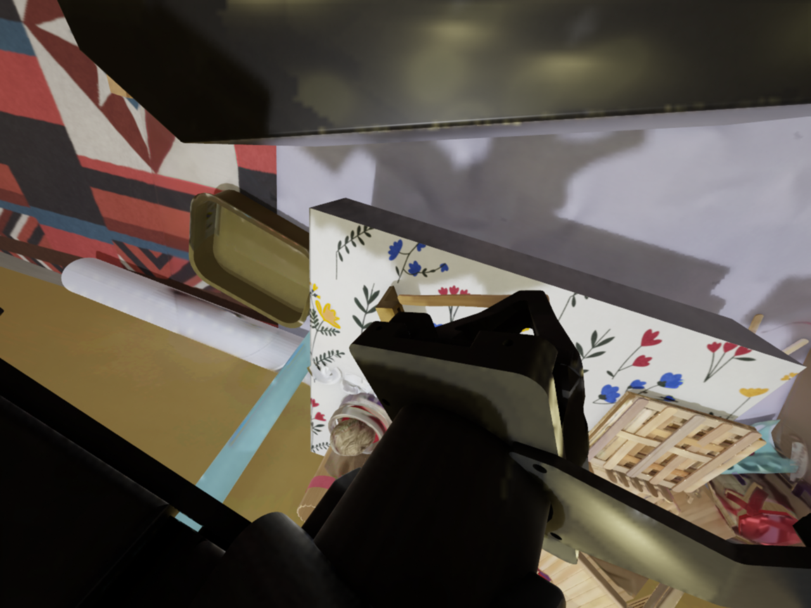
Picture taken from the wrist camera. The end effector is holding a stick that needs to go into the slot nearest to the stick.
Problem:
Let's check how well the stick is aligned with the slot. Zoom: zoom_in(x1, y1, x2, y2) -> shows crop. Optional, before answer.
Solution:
zoom_in(350, 240, 450, 340)
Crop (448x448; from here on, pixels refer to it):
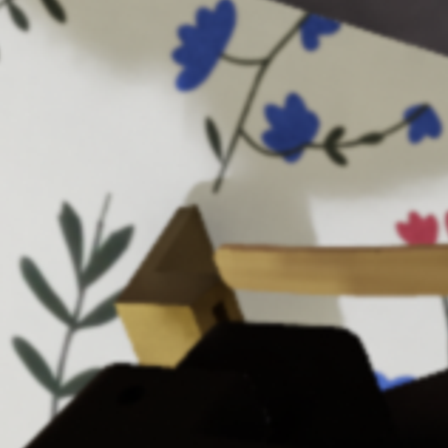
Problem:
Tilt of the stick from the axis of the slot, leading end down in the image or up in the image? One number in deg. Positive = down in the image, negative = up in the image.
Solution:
0
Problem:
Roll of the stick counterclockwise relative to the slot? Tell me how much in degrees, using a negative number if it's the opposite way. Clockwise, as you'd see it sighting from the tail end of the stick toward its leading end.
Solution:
5
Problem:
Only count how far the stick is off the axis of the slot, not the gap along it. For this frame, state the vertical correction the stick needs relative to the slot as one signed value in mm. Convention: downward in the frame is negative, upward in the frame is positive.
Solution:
-11.5 mm
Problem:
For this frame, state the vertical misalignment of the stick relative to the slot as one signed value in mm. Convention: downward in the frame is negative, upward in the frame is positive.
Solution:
+11.5 mm
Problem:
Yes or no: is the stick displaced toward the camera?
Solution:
Yes
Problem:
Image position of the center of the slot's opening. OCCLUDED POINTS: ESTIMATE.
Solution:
[225, 326]
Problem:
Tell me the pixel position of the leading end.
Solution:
[221, 267]
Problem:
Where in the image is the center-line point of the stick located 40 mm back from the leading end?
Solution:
[404, 268]
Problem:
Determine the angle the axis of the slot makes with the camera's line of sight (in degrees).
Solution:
49 deg
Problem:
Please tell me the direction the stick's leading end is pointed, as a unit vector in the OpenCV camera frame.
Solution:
[-0.77, -0.02, 0.64]
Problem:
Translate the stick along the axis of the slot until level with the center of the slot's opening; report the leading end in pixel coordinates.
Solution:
[169, 266]
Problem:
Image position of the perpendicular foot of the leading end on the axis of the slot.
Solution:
[276, 329]
